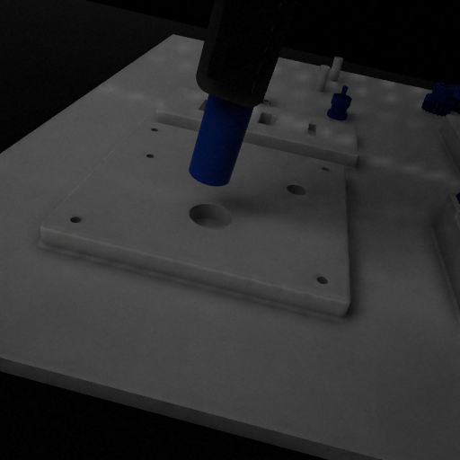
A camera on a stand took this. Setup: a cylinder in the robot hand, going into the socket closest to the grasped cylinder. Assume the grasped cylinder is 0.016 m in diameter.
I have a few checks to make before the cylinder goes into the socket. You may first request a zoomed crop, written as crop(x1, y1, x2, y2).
crop(90, 70, 290, 270)
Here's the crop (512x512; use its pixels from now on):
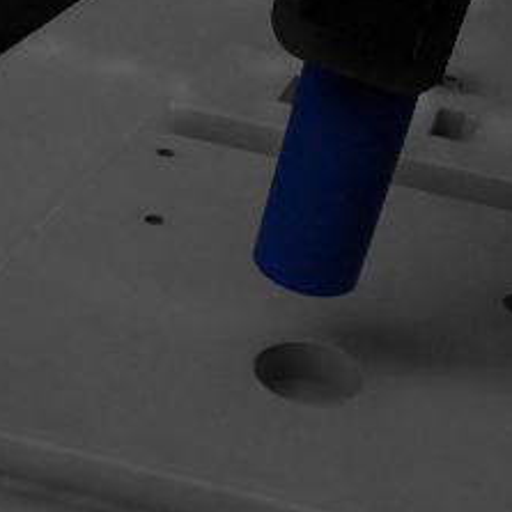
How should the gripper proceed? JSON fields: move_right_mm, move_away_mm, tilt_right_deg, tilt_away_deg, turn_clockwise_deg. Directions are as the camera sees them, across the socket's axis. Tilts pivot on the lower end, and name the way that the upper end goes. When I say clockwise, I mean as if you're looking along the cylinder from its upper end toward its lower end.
{"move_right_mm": 3.2, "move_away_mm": -0.8, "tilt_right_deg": -7, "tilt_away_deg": 1, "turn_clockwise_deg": 0}
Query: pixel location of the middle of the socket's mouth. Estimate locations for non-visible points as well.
(309, 371)
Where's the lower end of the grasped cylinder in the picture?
(304, 268)
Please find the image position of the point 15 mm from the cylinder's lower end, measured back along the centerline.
(331, 178)
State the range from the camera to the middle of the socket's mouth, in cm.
18.9 cm
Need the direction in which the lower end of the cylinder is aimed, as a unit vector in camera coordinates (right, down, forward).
[-0.28, 0.78, 0.56]
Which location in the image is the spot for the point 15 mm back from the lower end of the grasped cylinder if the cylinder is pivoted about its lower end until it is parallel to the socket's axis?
(319, 175)
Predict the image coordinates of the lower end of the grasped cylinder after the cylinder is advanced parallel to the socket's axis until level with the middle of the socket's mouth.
(289, 365)
